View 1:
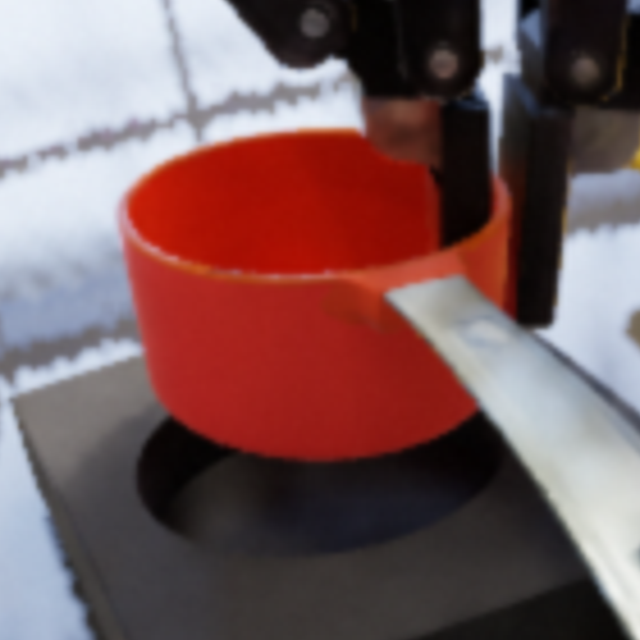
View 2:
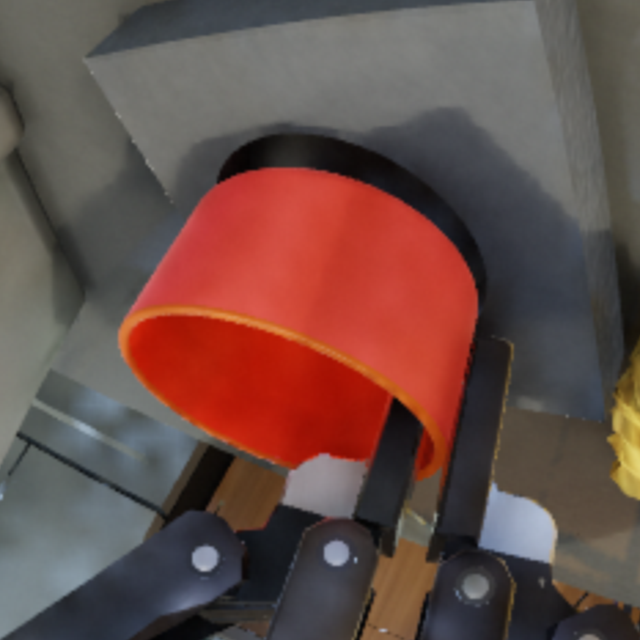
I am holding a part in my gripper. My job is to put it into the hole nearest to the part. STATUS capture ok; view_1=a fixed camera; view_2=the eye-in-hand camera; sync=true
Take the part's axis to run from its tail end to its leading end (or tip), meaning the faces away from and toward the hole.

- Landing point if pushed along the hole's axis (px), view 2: x=354, y=233

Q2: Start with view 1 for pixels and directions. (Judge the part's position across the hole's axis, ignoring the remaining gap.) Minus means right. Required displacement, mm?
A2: 3 mm

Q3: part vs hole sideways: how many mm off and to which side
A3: 3 mm, right
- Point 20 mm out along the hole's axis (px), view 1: x=300, y=339
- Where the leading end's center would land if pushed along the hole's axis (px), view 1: x=331, y=420
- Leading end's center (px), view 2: x=334, y=268

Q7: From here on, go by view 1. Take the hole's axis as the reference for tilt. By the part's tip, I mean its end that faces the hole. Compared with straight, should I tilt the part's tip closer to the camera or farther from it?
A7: Closer to the camera.

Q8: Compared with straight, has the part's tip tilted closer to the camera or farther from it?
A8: Farther from the camera.
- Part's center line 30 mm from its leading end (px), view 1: x=312, y=207
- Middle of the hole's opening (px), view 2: x=343, y=250
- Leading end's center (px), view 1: x=323, y=370
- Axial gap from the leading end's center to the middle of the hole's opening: 10 mm
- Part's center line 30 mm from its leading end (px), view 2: x=280, y=398

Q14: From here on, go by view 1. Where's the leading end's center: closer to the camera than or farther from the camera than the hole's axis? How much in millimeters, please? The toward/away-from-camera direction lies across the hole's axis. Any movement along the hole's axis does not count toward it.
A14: Farther, 7 mm
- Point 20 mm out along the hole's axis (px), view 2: x=302, y=322
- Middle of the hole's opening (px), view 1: x=318, y=443

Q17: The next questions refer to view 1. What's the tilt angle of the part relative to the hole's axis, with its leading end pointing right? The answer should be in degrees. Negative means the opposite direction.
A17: -6

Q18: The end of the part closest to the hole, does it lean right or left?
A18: It leans left.
